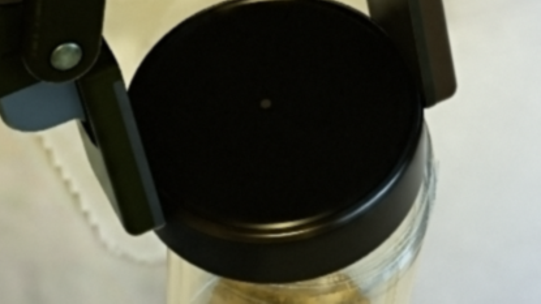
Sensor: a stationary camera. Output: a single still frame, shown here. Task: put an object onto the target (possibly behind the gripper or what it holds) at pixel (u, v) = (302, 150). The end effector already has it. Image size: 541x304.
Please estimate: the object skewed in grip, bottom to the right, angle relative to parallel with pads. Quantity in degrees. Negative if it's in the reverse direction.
0

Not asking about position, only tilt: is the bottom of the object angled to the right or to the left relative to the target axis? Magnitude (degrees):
right, 6°

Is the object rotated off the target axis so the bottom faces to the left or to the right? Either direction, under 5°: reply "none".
right

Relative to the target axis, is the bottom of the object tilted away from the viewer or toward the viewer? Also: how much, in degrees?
toward, 7°

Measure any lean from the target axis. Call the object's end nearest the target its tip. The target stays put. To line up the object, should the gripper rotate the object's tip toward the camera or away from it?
Rotate the tip 7° away from the camera.

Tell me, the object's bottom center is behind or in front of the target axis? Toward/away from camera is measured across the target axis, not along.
in front
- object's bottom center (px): (278, 157)
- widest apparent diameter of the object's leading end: 296 px
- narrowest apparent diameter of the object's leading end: 245 px
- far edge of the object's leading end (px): (286, 36)
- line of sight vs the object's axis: 33°
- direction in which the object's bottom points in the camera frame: [0.07, 0.59, 0.81]
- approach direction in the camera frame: [-0.03, 0.48, 0.88]
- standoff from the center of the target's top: 5 mm
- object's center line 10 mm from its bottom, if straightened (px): (279, 131)
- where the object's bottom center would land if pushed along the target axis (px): (278, 169)
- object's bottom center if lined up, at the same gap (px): (303, 138)
